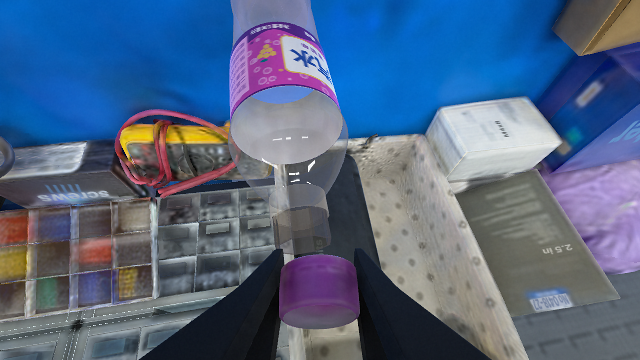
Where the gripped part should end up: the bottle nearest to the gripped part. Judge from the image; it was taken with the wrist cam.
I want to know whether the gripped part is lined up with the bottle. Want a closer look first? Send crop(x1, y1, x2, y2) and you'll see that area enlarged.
crop(240, 210, 360, 330)
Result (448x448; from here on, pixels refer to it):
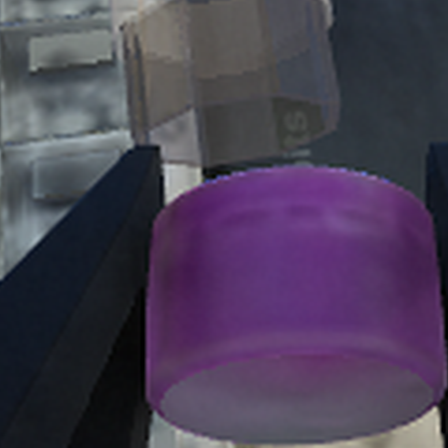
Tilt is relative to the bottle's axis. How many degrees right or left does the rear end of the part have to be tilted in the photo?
7° right.
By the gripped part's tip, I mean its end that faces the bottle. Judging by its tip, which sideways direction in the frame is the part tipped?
Right
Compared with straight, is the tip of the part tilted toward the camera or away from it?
The tip is tilted 13° away from the camera.
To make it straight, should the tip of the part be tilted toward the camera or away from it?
The tip should be tilted 13° toward the camera.
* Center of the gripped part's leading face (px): (292, 234)
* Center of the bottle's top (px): (237, 132)
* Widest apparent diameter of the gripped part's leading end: 282 px
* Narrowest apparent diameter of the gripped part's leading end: 126 px
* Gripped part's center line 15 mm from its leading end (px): (297, 382)
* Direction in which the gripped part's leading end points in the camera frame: [-0.03, -0.72, 0.69]
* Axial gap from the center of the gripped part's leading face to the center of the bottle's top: 11.9 mm
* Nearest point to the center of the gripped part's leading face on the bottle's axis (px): (252, 240)
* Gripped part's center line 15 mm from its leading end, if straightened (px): (316, 387)
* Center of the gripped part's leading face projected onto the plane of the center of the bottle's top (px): (275, 127)
